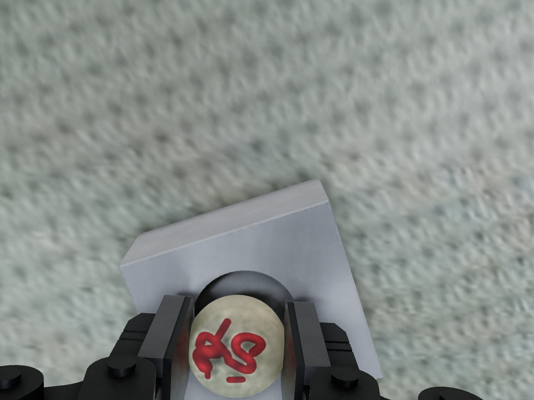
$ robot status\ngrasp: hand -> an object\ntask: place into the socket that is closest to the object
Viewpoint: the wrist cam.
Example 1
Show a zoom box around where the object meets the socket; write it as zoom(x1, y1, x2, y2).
zoom(170, 210, 360, 400)
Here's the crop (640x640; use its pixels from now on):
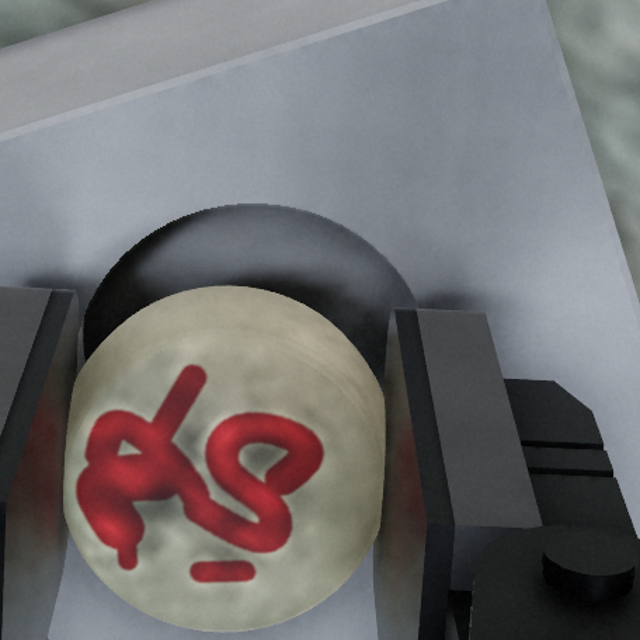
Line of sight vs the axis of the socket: 24 deg
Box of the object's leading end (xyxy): [73, 279, 382, 566]
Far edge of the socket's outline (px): (243, 535)
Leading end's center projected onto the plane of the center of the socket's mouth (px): (228, 424)

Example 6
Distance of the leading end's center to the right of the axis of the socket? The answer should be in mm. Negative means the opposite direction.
-1.7

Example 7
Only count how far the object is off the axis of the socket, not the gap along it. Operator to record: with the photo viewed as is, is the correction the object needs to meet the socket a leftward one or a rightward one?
Rightward
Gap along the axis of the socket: 0.2 mm

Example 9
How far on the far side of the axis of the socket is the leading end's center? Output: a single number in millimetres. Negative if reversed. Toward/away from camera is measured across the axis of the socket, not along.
4.3

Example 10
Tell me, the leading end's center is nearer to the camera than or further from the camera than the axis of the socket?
Further
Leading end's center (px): (228, 425)
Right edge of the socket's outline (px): (432, 383)

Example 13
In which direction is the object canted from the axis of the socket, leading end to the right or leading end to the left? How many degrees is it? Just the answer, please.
0 deg
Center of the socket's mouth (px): (253, 372)

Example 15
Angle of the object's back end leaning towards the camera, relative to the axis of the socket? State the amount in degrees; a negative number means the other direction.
1
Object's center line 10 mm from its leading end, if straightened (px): (223, 486)
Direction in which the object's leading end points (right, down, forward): [-0.02, -0.22, 0.98]
